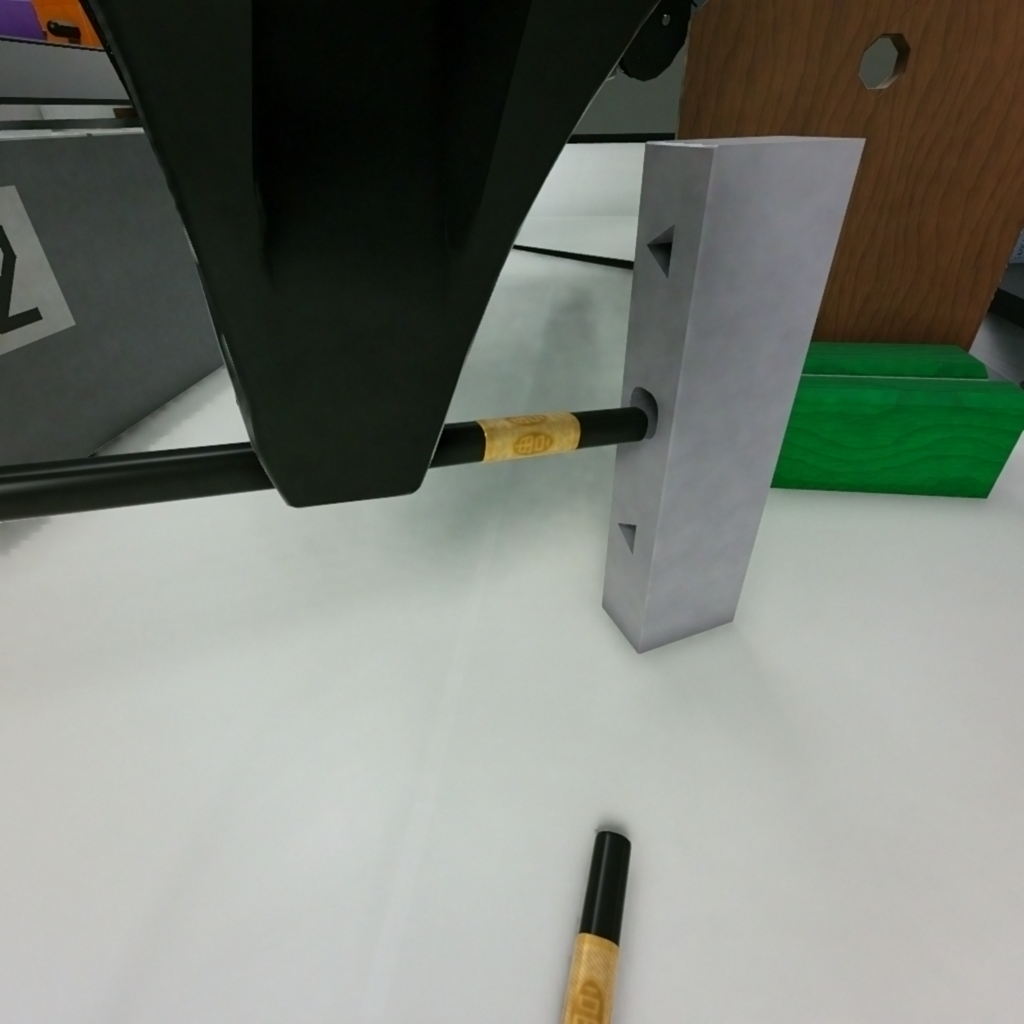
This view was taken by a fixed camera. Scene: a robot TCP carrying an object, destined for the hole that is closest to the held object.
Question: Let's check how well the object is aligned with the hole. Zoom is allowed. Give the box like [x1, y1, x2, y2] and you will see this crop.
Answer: [520, 320, 680, 480]
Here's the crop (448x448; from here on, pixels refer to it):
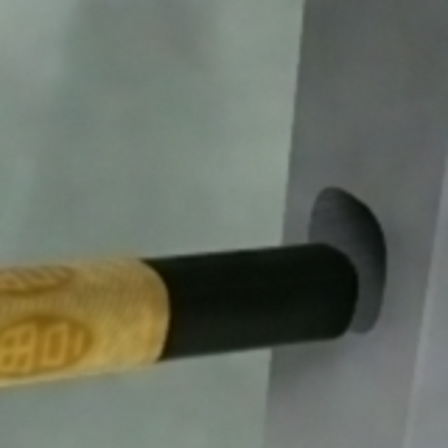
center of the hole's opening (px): (345, 260)
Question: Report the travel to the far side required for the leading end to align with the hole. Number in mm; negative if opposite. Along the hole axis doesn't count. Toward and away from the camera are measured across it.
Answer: 0.4
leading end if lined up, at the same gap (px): (325, 264)
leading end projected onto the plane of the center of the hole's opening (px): (352, 286)
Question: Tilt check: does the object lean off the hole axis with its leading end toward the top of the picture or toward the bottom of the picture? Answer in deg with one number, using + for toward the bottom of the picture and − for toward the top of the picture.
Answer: 5
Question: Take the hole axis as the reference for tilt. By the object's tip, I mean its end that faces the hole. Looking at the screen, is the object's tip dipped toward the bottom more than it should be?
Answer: Yes
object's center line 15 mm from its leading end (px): (165, 308)
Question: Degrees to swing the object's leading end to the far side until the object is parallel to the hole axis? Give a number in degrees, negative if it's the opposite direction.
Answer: -9
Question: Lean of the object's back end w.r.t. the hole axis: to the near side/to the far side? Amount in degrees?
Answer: near side, 9°
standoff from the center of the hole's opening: 1.7 mm
